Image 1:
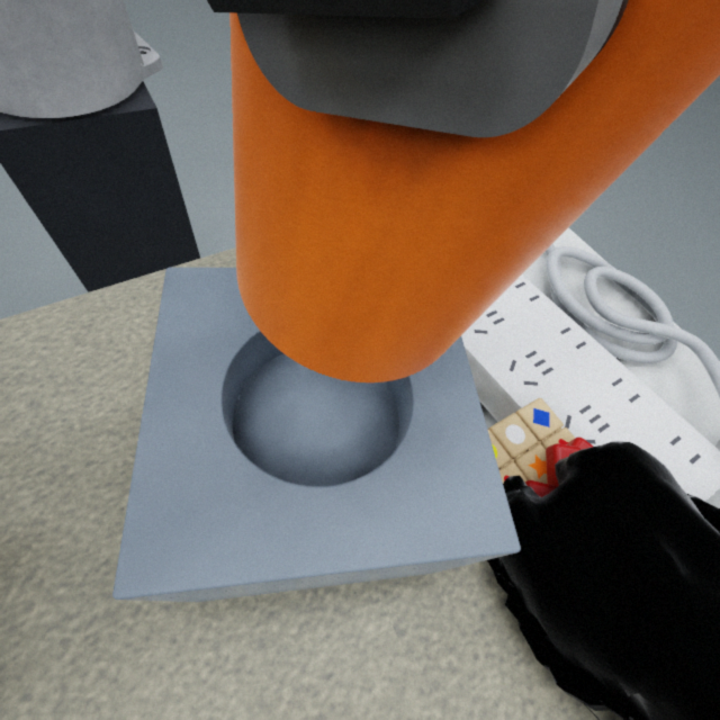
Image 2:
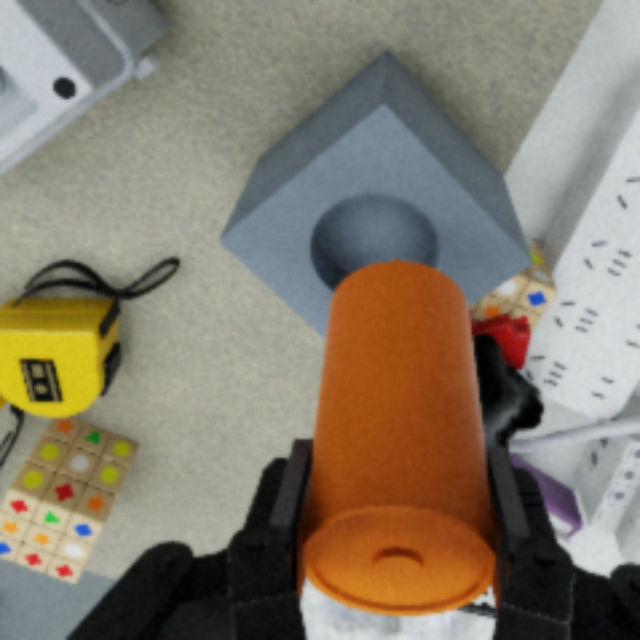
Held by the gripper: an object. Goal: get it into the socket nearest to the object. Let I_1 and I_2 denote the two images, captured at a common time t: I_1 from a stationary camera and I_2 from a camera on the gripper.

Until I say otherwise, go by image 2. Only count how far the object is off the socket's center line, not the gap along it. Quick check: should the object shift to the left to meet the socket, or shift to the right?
It should shift to the left.
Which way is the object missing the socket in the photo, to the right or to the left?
It's missing it to the right.
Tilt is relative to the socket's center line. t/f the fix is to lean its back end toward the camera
true
